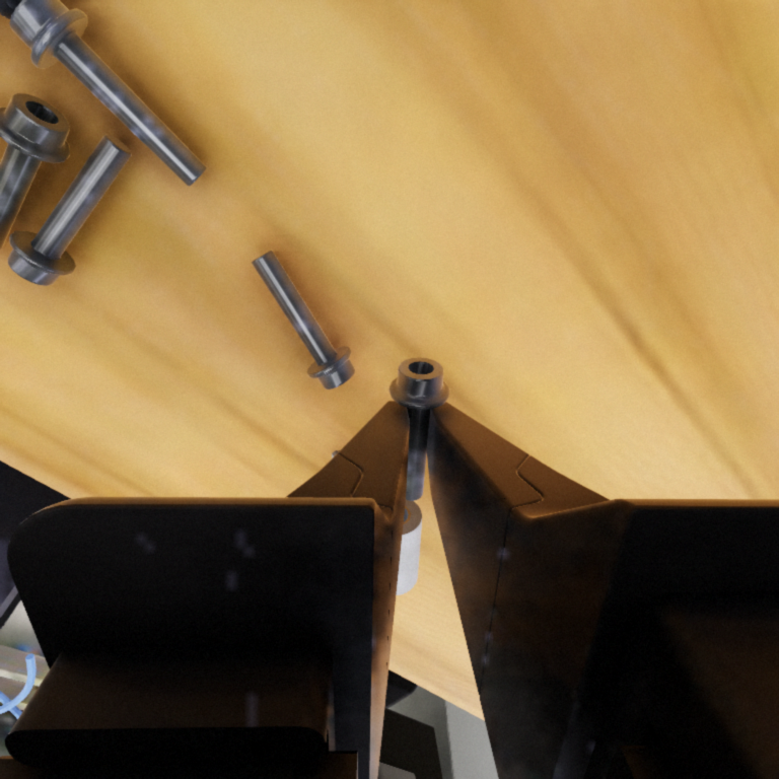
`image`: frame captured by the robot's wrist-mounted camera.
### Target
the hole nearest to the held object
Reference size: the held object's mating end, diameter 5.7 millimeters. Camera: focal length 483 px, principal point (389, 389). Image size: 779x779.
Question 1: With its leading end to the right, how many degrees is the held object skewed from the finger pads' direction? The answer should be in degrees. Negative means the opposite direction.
0
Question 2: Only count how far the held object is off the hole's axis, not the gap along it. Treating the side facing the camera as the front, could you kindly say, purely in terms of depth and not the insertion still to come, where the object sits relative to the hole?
In front of it
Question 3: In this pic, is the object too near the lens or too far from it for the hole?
Too near
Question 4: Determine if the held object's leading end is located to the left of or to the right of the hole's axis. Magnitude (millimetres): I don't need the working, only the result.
right, 3.9 mm
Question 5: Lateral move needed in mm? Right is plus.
-3.9 mm
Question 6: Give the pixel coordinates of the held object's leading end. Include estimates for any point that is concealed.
(411, 493)
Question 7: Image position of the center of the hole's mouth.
(395, 514)
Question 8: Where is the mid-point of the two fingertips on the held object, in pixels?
(411, 422)
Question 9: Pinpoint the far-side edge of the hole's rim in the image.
(396, 504)
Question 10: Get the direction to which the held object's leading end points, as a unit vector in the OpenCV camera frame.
[-0.03, 0.84, 0.54]
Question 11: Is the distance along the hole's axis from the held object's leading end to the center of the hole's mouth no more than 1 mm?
no
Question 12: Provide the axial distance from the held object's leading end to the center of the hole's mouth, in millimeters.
10.1 mm
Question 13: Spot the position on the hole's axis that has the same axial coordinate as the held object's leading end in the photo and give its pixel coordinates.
(396, 486)
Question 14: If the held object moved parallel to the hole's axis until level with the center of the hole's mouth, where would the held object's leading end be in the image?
(409, 521)
